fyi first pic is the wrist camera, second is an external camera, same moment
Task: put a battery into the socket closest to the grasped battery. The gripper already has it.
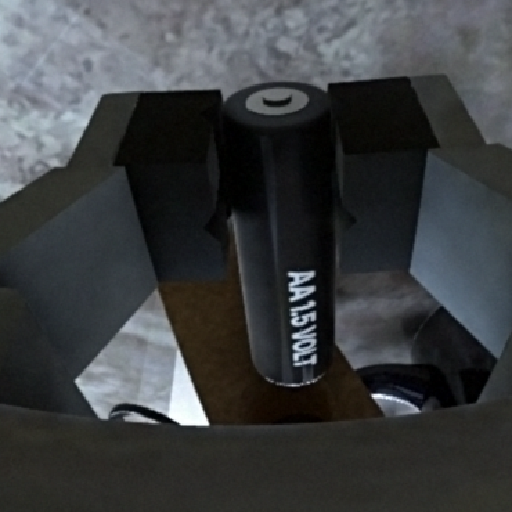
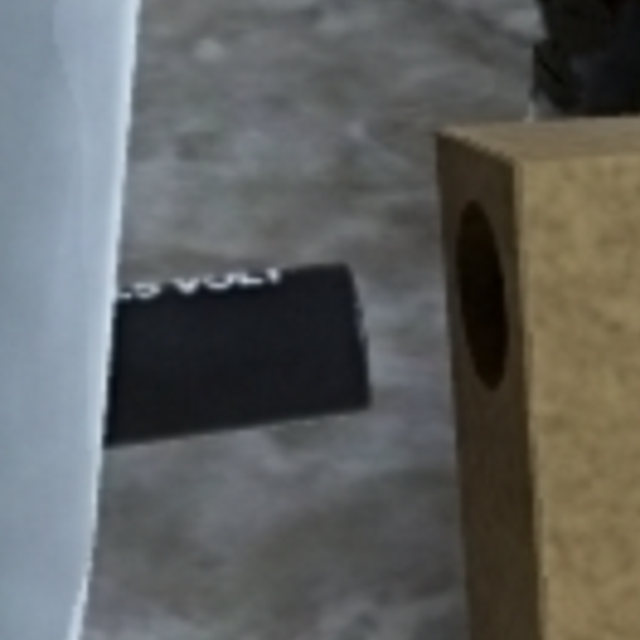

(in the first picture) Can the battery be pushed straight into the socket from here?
No. Swing the battery's back end 6° left and 4° closer to the camera, pivoting on its leading end. Move the battery 3.6 mm left and 4.5 mm closer to the camera. Then slide it straight in.
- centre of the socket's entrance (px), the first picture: [285, 406]
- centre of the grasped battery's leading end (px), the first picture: [293, 355]
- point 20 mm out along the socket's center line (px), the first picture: [269, 351]
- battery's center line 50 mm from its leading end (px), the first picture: [276, 97]
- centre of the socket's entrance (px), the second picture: [481, 295]
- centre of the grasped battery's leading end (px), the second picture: [363, 336]
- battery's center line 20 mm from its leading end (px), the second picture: [130, 366]
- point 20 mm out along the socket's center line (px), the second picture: [253, 317]
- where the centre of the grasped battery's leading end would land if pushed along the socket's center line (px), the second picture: [471, 325]
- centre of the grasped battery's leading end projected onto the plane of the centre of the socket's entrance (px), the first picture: [299, 382]
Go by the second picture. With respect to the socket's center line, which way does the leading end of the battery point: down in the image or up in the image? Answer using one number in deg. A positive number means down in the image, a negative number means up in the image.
-2
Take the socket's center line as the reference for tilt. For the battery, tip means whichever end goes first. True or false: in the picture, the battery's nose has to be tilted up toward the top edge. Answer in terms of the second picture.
False
